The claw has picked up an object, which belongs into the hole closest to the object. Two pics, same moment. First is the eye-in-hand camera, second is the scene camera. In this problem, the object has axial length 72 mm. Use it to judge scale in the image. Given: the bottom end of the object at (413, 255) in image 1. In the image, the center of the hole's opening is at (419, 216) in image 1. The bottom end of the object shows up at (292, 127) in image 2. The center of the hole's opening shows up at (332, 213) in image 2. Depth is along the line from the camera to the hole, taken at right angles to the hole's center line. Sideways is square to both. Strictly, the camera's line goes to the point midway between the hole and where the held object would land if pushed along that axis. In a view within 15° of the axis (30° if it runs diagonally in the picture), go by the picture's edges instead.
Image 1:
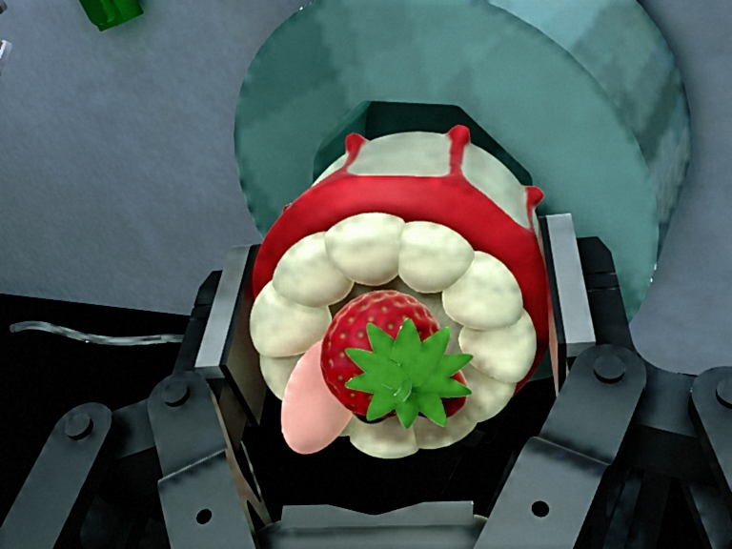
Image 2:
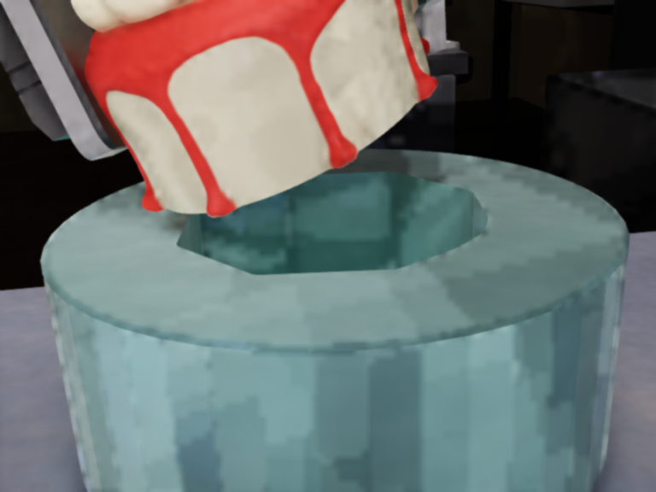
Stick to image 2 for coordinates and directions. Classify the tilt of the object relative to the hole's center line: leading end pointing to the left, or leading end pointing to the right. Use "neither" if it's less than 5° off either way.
Right
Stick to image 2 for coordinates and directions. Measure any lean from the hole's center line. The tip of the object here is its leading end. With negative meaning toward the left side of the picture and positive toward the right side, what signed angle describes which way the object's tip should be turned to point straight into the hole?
-21°
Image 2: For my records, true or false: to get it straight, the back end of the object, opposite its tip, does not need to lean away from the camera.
False
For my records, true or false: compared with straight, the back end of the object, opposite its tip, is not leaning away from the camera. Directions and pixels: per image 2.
True
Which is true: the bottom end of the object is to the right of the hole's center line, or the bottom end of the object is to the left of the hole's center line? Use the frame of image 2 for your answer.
Left
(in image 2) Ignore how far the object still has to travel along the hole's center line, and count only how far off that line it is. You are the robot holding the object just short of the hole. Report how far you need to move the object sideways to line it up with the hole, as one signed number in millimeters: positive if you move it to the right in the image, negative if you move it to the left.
+8 mm
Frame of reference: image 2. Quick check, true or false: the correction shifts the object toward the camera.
False
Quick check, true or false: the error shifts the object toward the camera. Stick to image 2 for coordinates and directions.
True
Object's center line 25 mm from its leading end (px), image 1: (403, 306)
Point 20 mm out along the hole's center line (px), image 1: (387, 256)
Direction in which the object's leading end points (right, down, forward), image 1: [0.14, -0.48, 0.87]
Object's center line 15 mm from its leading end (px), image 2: (262, 63)
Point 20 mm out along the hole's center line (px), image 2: (328, 126)
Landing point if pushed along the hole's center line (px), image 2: (297, 217)
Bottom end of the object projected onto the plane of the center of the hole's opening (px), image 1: (444, 214)
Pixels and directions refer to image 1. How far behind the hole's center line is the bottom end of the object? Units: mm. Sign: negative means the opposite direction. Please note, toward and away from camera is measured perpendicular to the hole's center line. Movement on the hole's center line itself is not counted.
-6
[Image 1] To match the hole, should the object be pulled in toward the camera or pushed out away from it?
Pushed out
